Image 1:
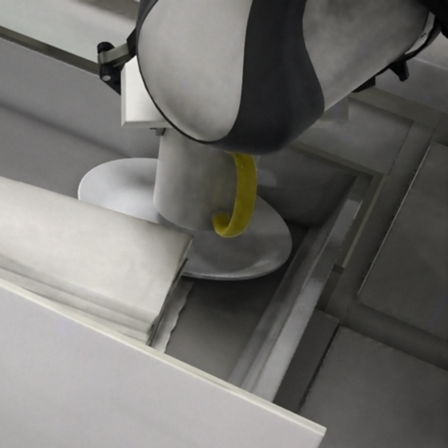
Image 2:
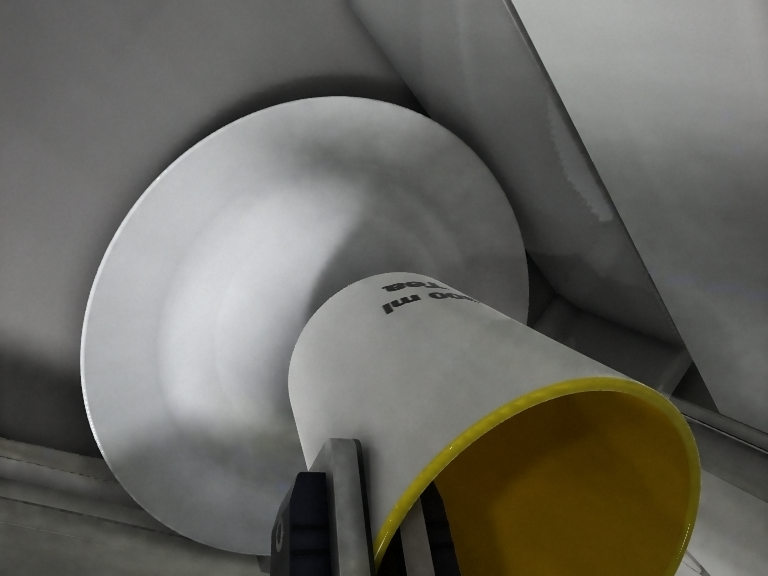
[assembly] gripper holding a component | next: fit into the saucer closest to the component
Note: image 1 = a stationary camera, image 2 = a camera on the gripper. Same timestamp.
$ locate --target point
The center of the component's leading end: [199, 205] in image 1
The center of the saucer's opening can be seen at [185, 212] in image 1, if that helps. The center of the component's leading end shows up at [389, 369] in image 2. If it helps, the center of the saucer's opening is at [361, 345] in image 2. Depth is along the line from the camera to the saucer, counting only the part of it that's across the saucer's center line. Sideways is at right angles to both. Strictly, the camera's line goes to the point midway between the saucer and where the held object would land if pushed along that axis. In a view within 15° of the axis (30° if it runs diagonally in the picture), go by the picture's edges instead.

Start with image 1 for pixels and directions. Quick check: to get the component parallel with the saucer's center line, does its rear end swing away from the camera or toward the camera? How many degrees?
away, 6 deg
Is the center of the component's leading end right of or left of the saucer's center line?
right
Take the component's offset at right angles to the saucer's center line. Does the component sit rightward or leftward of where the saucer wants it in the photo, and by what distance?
Rightward, 9.3 mm
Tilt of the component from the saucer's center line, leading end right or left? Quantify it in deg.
right, 7 deg
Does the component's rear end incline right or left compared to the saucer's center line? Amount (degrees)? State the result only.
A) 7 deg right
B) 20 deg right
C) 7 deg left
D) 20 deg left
C
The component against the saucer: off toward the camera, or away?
toward the camera
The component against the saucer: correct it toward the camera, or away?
away
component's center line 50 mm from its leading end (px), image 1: [208, 154]
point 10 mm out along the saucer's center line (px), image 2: [372, 354]
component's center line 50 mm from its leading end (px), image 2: [447, 440]
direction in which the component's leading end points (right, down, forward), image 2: [-0.33, -0.25, 0.91]
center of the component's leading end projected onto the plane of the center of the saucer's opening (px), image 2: [375, 358]
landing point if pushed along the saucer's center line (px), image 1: [195, 217]
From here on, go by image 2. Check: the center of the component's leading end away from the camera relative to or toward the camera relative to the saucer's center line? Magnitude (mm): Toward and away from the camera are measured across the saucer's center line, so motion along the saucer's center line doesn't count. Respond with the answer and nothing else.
away, 9.5 mm
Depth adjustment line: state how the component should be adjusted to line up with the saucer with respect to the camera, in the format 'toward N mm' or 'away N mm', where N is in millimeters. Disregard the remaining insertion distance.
toward 9.5 mm
